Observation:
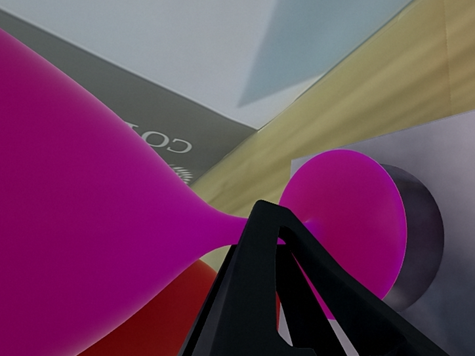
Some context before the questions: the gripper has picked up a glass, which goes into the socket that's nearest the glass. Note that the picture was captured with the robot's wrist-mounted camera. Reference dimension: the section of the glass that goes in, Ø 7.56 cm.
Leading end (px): (326,234)
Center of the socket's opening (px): (358,239)
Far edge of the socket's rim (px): (302,229)
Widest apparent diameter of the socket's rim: 157 px
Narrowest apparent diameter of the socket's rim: 142 px
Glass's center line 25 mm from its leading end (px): (284,232)
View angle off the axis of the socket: 29.7°
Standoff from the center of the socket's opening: 23 mm
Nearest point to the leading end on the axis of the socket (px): (332,234)
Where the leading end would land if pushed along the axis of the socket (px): (352,239)
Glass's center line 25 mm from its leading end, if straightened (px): (288,227)
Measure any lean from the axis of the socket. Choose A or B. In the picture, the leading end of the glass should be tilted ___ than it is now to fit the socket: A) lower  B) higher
A
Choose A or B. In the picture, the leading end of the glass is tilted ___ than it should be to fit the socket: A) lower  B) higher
B
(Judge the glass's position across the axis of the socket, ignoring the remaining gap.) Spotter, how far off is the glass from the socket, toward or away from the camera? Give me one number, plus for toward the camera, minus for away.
-3 mm
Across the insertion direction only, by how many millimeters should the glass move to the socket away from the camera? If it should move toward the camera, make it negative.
-3 mm
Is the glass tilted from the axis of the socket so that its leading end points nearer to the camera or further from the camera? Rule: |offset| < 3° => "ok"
Nearer
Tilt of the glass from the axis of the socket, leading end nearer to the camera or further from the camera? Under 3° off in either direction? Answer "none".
Nearer
